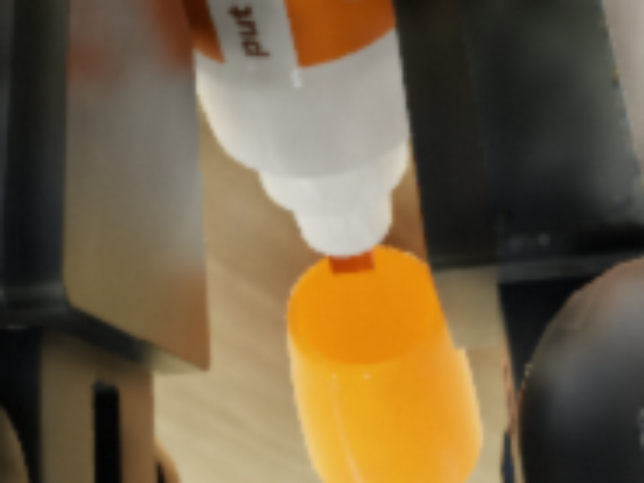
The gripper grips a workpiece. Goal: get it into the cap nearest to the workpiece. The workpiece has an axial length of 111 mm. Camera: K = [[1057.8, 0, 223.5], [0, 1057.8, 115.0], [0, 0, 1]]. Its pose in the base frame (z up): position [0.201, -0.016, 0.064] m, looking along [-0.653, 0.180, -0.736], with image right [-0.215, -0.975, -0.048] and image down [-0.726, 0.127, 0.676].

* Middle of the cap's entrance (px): (364, 305)
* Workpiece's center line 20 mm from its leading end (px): (318, 83)
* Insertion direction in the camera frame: [0.22, 0.72, 0.65]
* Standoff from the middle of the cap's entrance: 11 mm
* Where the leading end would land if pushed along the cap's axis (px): (370, 332)
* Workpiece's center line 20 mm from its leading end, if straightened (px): (317, 81)

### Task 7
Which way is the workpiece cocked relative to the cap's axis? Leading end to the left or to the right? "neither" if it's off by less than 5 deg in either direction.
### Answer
neither

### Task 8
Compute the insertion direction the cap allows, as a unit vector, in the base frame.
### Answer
[-1.00, 0.00, 0.00]

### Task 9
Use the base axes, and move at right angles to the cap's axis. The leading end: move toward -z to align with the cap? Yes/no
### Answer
Yes

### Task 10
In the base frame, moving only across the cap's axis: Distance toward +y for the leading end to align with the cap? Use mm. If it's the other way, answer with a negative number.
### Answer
0

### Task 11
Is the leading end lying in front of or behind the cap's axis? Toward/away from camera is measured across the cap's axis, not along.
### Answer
In front

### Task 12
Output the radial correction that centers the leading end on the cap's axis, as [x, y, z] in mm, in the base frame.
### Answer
[0.0, 0.3, -3.1]
